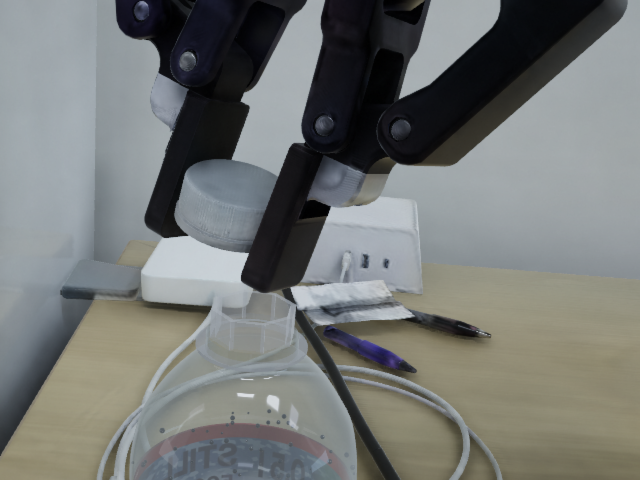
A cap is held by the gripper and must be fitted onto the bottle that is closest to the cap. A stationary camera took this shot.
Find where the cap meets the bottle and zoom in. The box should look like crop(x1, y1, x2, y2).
crop(70, 150, 320, 400)
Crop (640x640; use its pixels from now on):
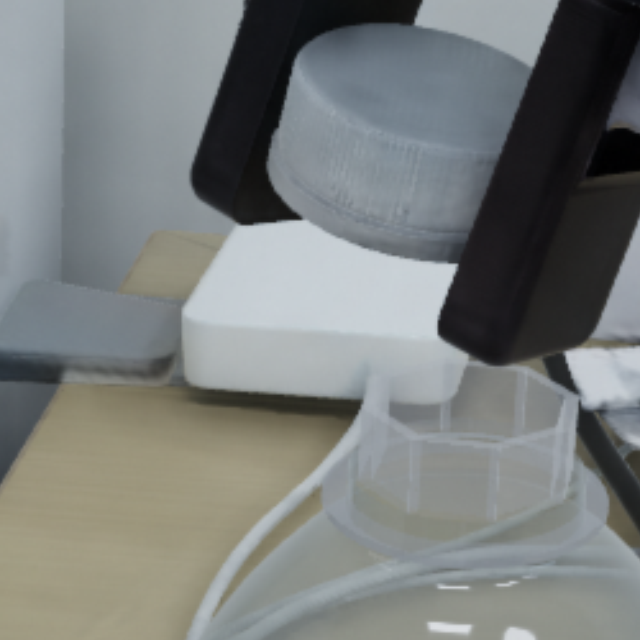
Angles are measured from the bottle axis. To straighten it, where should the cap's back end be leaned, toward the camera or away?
It should be leaned away from the camera.
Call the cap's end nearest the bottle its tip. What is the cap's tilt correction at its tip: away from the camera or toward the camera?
The tip needs 8° toward the camera.
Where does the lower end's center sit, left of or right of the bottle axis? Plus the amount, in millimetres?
Left, 7.5 mm
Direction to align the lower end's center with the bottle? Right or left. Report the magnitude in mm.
Right, 7.5 mm
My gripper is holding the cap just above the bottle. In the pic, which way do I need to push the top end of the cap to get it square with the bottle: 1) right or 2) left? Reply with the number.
2
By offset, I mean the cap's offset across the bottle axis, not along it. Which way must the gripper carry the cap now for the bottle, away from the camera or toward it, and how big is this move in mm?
Away from the camera, 4.4 mm.
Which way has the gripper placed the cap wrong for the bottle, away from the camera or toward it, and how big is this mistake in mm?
Toward the camera, 4.4 mm.
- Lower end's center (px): (409, 190)
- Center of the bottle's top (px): (471, 401)
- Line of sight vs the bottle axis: 66 deg
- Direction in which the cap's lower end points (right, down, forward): [-0.24, 0.86, 0.45]
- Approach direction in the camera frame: [-0.08, 0.94, 0.34]
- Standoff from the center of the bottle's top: 24.7 mm
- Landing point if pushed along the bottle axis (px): (398, 415)
